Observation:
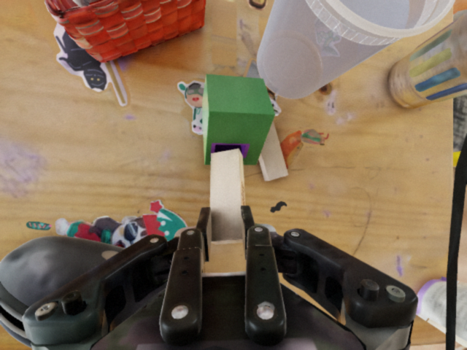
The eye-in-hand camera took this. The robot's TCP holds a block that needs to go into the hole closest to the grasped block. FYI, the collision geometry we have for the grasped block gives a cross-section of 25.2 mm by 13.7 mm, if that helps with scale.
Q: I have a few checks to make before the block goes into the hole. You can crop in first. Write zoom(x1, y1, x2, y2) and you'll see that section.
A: zoom(150, 80, 310, 240)
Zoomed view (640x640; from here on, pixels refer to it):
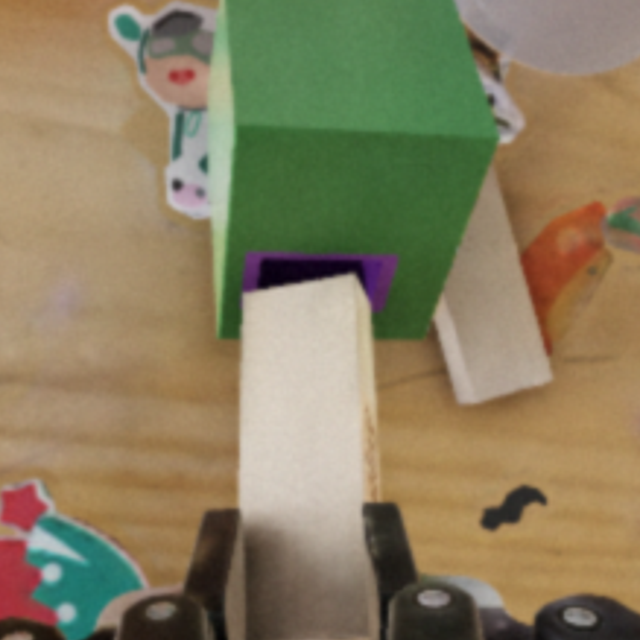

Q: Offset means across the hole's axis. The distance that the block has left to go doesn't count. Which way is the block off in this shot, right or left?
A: It's off to the left.

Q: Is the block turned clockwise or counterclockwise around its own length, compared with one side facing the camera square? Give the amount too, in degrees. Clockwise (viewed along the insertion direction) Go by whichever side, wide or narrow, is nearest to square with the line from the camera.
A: Counterclockwise, 16.8°

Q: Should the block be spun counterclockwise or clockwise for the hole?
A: Clockwise

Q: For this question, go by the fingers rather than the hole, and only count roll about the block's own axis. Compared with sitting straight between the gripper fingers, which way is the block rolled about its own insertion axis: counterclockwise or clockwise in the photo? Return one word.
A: counterclockwise

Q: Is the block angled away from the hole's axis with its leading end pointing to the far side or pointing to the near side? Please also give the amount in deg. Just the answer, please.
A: Near side, 8.5°

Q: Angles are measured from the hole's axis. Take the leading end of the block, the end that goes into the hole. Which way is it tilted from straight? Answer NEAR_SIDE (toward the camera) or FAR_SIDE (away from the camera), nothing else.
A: NEAR_SIDE

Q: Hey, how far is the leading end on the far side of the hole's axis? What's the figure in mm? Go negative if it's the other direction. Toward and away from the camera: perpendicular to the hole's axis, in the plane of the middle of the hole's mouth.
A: 0

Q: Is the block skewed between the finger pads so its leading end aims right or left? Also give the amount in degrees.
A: Right, 0.9°
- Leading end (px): [307, 298]
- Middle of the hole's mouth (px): [317, 283]
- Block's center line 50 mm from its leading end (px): [311, 519]
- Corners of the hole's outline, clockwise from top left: [260, 258], [383, 260], [370, 306], [255, 304]
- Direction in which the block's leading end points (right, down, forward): [-0.03, -0.90, 0.44]
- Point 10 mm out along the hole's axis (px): [322, 318]
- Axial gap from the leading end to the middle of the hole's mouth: 4 mm
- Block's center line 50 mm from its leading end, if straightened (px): [333, 502]
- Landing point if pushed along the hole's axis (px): [305, 283]
